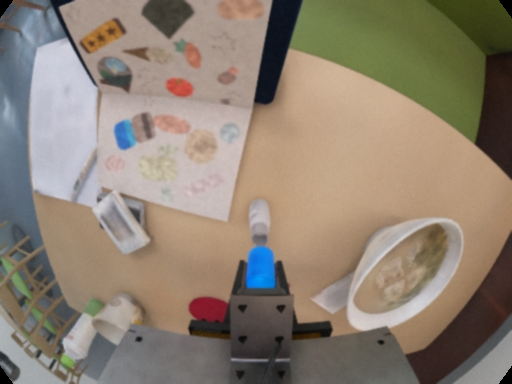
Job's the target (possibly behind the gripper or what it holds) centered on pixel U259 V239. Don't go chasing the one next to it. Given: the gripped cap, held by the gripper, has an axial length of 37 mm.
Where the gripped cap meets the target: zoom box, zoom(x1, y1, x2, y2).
zoom(190, 210, 290, 310)
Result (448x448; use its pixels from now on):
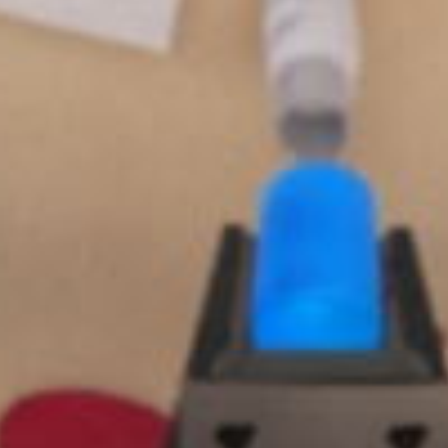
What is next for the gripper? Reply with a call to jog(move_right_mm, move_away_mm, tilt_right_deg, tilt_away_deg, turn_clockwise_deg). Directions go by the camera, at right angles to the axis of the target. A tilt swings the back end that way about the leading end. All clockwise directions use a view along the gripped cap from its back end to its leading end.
jog(-0.6, -3.3, 1, -3, 0)
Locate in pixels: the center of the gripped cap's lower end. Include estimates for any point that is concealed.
(317, 206)
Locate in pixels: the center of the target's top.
(313, 130)
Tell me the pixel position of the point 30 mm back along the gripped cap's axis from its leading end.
(316, 309)
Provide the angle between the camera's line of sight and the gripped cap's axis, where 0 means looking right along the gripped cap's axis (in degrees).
40 degrees
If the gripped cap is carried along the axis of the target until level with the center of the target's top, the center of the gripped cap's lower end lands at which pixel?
(316, 142)
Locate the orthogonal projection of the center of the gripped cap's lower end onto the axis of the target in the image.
(314, 194)
